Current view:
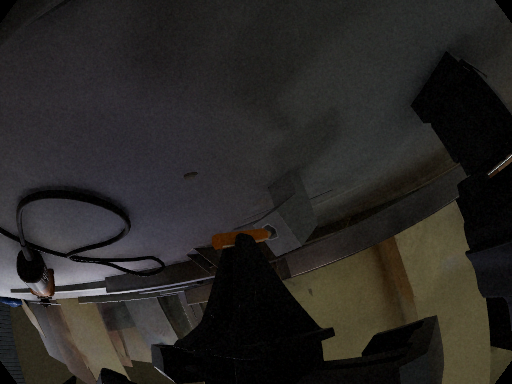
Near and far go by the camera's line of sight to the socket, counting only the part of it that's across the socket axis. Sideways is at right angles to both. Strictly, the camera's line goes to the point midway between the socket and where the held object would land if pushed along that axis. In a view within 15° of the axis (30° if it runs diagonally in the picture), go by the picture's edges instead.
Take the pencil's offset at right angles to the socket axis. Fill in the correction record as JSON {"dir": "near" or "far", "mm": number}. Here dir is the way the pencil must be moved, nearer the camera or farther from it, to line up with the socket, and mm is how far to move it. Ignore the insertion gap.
{"dir": "far", "mm": 4.9}
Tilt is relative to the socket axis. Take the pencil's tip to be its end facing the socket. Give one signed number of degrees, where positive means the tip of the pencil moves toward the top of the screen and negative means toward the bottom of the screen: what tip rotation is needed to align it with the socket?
21.5
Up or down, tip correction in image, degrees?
Up 21.5°
